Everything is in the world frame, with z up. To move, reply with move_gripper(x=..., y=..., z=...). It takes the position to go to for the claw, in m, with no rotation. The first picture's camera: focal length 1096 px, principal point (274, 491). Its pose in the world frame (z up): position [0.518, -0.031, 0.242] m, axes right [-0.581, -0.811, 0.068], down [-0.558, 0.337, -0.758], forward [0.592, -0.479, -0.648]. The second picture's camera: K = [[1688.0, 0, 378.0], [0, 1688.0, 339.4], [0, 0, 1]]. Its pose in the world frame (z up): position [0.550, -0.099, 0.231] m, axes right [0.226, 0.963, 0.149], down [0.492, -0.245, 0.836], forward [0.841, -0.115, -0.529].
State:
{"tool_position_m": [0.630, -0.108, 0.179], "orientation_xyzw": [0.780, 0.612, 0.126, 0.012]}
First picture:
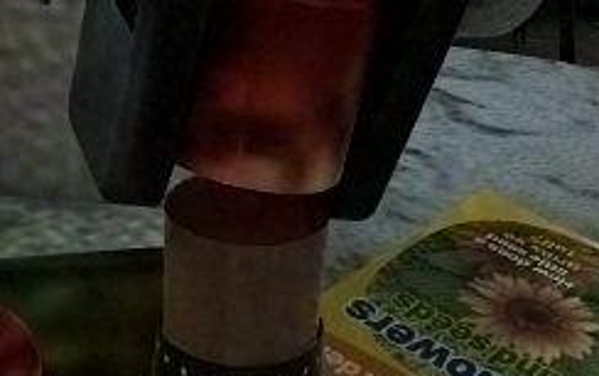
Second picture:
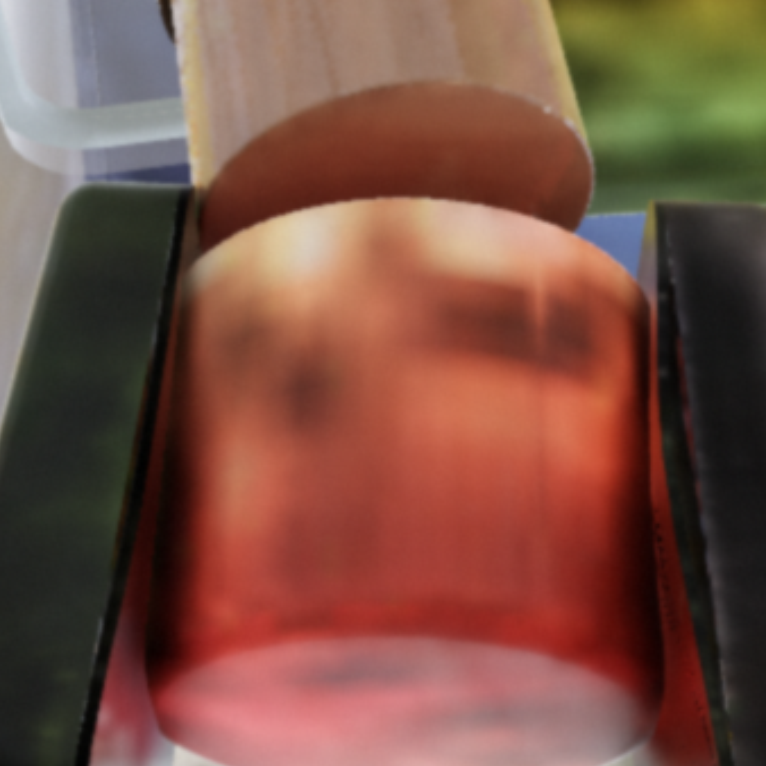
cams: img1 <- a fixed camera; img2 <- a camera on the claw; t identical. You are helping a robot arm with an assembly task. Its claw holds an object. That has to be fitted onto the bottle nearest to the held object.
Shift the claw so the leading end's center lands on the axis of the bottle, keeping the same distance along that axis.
move_gripper(x=0.627, y=-0.107, z=0.179)
